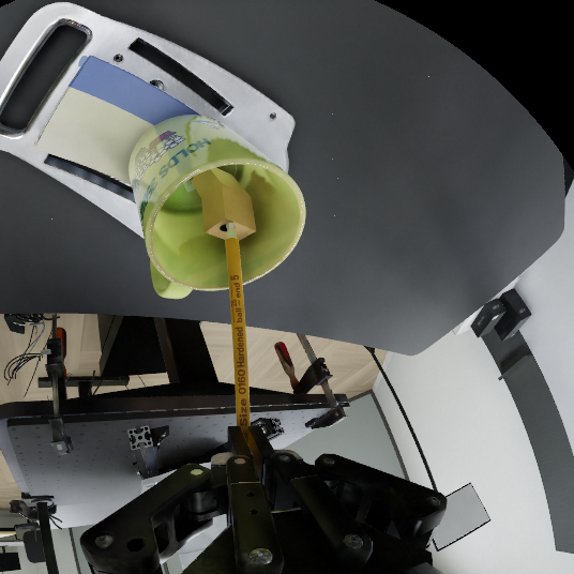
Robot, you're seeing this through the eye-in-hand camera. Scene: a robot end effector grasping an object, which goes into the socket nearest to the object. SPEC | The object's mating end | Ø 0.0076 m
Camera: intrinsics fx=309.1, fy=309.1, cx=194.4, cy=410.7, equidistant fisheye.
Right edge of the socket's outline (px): [234, 227]
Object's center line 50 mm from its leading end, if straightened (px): [237, 301]
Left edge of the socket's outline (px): [220, 228]
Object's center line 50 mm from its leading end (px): [237, 304]
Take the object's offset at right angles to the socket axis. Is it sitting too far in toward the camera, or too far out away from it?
Too far in toward the camera
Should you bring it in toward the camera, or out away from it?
Out away from it
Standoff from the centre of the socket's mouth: 2 mm
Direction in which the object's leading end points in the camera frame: [-0.06, -0.99, -0.12]
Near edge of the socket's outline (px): [226, 224]
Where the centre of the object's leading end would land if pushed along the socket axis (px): [229, 220]
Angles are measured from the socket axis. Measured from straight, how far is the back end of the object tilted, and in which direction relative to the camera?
6°, away from the camera
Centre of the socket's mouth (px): [227, 227]
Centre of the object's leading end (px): [230, 223]
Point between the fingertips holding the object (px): [243, 441]
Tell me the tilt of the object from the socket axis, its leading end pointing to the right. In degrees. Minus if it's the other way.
0
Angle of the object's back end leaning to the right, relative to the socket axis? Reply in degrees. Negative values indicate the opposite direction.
0
